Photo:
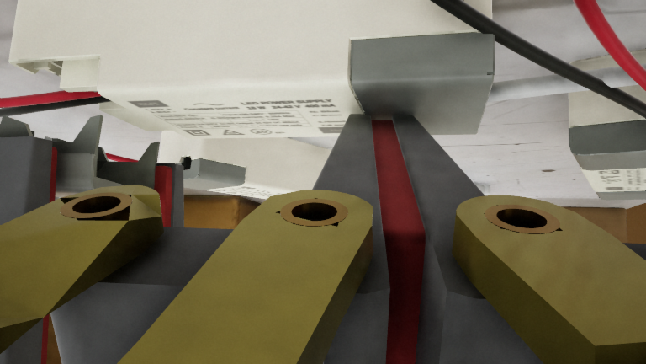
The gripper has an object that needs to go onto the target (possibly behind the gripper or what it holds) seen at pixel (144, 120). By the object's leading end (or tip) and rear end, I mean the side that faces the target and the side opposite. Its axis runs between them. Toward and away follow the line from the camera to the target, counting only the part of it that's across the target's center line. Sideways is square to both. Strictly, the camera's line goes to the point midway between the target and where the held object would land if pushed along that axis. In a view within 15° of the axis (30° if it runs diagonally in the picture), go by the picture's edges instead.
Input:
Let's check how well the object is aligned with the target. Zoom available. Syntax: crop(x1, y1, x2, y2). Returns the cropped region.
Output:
crop(0, 10, 260, 270)
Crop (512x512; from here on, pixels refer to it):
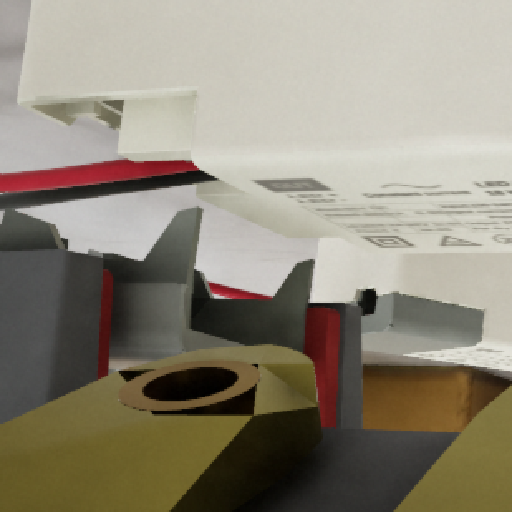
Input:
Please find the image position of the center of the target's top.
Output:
(284, 218)
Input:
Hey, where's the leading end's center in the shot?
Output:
(182, 235)
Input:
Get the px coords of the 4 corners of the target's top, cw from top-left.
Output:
(190, 196), (281, 194), (366, 237), (286, 239)
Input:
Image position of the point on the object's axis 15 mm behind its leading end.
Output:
(174, 350)
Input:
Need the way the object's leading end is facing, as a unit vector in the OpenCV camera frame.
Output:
[0.03, -1.00, 0.08]
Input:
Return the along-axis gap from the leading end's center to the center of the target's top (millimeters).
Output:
3.6 mm
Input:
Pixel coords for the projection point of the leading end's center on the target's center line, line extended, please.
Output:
(281, 245)
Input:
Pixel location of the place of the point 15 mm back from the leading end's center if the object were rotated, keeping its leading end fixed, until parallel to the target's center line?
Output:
(168, 349)
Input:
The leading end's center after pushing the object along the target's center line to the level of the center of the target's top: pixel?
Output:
(185, 208)
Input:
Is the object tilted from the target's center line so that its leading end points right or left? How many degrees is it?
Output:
left, 2°
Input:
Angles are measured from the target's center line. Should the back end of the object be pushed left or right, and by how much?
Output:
Left, 2°
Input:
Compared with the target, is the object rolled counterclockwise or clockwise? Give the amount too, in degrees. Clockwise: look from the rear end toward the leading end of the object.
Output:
clockwise, 12°
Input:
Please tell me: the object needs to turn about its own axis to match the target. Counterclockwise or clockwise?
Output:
counterclockwise
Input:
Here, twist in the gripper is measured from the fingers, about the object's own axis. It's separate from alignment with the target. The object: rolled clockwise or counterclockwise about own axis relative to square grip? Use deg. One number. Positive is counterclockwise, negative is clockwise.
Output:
-13
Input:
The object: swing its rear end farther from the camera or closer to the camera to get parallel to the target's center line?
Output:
closer
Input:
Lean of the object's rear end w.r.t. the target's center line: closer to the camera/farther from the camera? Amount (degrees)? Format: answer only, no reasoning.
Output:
farther, 3°
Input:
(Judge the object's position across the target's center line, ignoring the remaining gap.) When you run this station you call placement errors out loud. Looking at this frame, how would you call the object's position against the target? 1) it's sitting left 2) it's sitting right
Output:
1
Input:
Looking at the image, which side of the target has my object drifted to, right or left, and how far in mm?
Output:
Left, 12.0 mm
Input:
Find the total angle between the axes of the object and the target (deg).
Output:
4°
